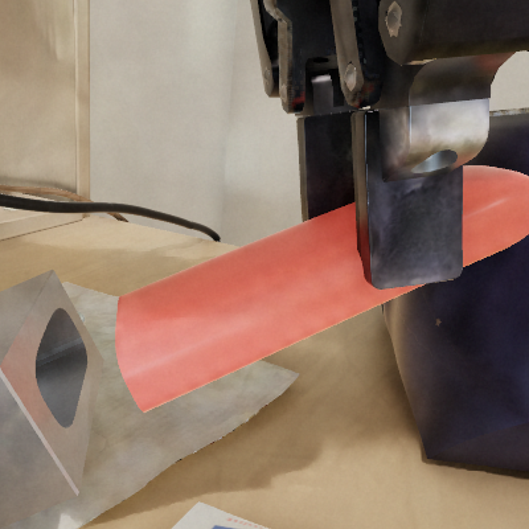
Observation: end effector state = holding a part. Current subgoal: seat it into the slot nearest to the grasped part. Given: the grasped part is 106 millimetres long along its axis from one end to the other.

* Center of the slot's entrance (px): (63, 360)
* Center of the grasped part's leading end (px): (130, 347)
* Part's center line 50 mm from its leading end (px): (308, 271)
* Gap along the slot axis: 19 mm
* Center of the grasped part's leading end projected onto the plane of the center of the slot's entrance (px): (62, 376)
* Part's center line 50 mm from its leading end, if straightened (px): (308, 271)
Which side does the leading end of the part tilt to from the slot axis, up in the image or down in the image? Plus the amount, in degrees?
0°
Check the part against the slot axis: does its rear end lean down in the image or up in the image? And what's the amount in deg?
0°
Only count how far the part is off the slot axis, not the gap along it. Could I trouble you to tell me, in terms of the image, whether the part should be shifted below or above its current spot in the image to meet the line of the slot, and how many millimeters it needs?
Above, 4 mm
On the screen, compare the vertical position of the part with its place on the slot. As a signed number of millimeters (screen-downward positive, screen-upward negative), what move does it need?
-4 mm
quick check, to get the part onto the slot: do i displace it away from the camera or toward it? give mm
away from the camera, 5 mm
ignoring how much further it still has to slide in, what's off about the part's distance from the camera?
it's too close
